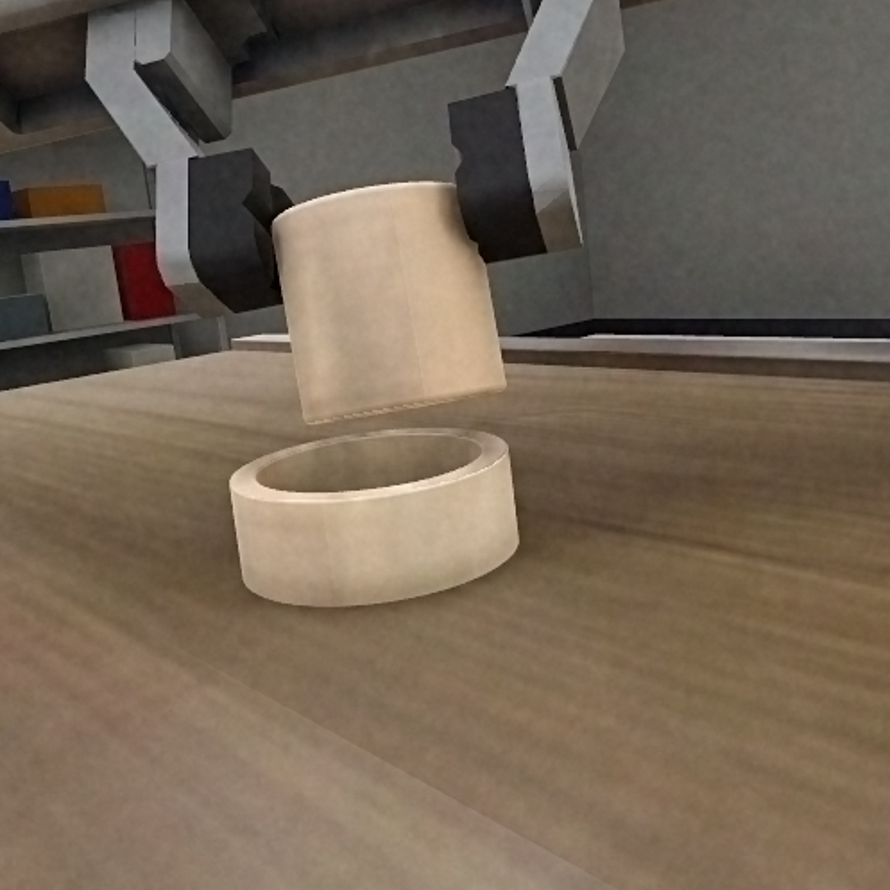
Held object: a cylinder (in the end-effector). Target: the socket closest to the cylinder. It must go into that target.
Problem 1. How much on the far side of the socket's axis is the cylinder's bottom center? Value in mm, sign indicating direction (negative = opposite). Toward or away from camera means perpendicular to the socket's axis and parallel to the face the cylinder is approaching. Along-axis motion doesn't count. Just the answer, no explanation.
-1

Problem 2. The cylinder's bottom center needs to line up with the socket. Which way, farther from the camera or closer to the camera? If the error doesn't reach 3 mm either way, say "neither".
neither

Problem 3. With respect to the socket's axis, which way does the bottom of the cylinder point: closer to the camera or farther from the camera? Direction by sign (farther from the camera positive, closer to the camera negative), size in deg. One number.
-11

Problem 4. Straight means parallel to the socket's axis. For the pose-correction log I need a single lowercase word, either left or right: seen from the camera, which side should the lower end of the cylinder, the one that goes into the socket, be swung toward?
left

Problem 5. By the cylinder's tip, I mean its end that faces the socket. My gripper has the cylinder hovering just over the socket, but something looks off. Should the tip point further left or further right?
Further left.
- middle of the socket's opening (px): (370, 460)
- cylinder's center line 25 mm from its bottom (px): (377, 236)
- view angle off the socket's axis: 77°
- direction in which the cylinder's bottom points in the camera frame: [0.17, 0.99, -0.01]
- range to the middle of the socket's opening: 14.5 cm
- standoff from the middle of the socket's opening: 7 mm
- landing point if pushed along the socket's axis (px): (412, 457)
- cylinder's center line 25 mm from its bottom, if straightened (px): (386, 232)
